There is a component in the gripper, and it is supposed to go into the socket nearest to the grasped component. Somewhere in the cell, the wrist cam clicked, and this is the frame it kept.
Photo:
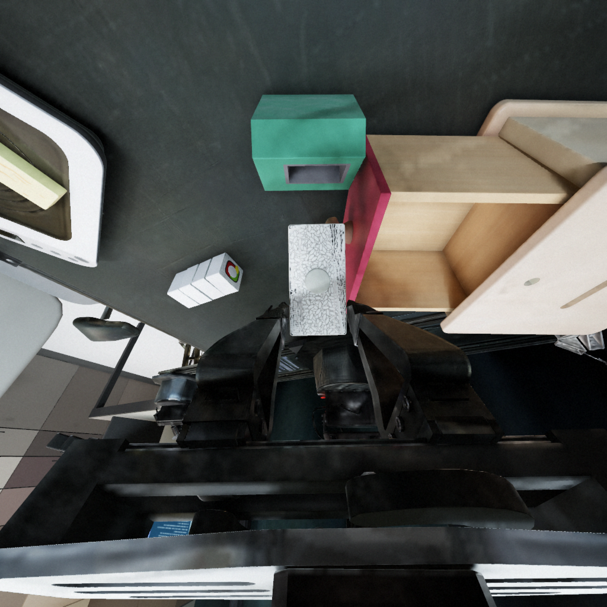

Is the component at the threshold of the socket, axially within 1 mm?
No
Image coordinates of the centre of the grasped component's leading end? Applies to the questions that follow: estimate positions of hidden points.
(315, 228)
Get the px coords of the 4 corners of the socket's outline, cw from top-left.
(287, 165), (346, 165), (339, 182), (289, 182)
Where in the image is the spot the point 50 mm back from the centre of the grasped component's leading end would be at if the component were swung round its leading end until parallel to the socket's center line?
(316, 303)
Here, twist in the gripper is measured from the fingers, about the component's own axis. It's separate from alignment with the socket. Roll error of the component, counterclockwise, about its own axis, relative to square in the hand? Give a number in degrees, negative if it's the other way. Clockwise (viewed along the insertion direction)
0
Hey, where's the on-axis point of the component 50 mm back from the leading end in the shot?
(317, 303)
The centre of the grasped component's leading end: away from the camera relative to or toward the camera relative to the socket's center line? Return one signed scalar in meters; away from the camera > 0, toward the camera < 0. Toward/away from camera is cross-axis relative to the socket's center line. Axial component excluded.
-0.0024
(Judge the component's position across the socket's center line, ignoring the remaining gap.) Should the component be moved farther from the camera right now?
Yes
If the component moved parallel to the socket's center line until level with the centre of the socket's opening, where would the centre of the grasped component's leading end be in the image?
(315, 172)
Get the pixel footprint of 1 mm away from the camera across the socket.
0.8
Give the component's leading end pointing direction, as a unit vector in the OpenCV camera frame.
[-0.02, -1.00, -0.10]
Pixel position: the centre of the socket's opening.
(315, 174)
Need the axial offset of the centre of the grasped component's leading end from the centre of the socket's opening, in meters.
0.0346 m
